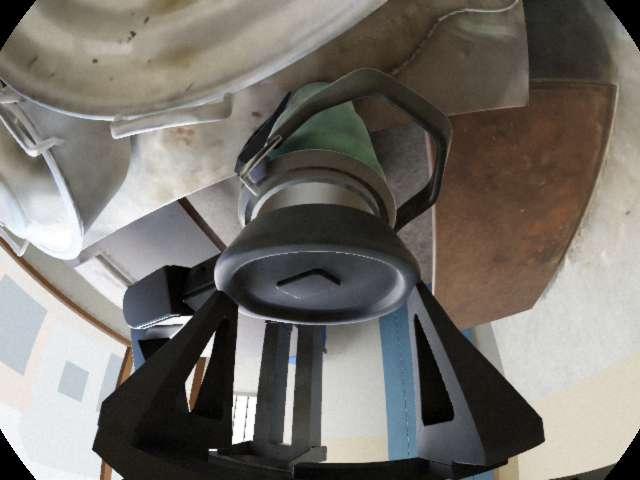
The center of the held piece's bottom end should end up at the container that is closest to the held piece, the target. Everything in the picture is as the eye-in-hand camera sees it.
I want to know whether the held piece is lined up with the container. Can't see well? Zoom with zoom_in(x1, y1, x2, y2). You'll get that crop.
zoom_in(190, 100, 470, 380)
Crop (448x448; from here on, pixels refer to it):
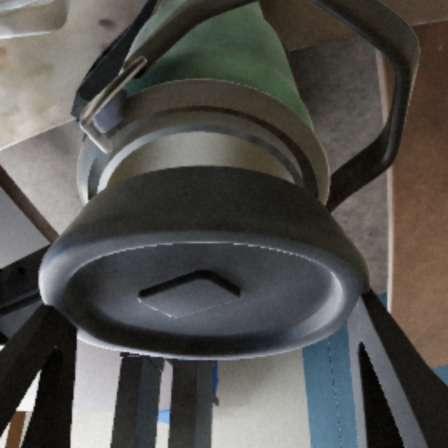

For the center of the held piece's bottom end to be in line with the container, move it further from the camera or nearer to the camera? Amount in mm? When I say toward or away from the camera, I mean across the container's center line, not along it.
3.8 mm further

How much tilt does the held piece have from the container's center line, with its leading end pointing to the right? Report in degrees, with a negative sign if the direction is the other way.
-1

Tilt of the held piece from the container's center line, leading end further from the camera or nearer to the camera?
Nearer

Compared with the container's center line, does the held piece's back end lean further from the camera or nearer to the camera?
Further

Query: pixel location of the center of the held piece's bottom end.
(199, 254)

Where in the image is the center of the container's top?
(201, 214)

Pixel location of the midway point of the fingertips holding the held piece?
(205, 301)

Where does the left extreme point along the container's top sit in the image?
(96, 210)

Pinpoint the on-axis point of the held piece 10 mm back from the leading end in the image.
(198, 285)

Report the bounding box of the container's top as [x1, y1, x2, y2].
[96, 126, 305, 276]

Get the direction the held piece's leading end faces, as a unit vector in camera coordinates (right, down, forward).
[0.01, -0.82, 0.57]

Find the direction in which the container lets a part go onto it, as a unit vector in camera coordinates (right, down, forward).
[0.02, -0.73, 0.68]

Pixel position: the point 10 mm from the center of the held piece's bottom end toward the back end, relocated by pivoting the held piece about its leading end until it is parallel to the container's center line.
(198, 282)
